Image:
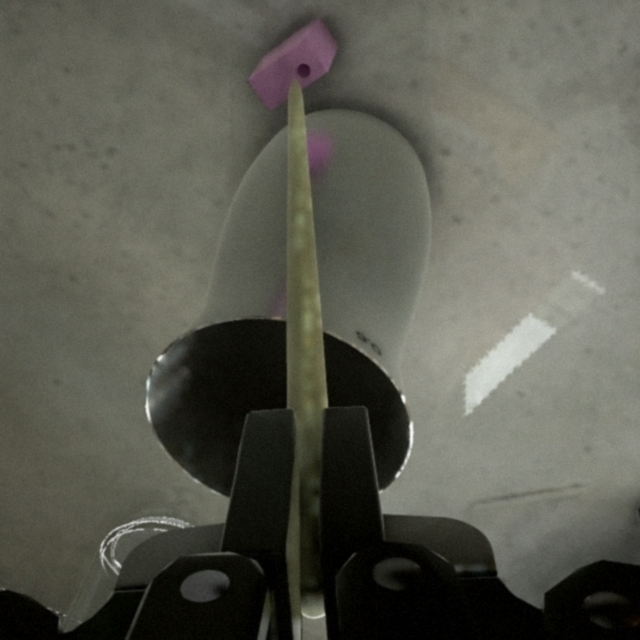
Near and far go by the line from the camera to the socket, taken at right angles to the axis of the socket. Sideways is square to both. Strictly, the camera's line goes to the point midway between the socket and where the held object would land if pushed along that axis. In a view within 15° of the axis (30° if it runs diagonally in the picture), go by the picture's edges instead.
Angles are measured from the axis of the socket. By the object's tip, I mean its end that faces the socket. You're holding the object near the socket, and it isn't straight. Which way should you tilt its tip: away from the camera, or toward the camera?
toward
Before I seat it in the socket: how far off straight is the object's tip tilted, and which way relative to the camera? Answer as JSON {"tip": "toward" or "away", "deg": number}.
{"tip": "away", "deg": 6}
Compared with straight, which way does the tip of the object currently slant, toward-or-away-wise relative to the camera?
Away from the camera
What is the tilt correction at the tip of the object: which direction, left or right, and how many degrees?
Right, 9°
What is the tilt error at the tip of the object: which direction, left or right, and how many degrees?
Left, 9°
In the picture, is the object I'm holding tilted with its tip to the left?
Yes
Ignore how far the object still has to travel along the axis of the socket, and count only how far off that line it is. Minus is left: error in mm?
-1 mm
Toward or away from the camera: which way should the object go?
Toward the camera
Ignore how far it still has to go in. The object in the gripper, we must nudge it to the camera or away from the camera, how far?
To the camera, 3 mm.
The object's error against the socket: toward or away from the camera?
Away
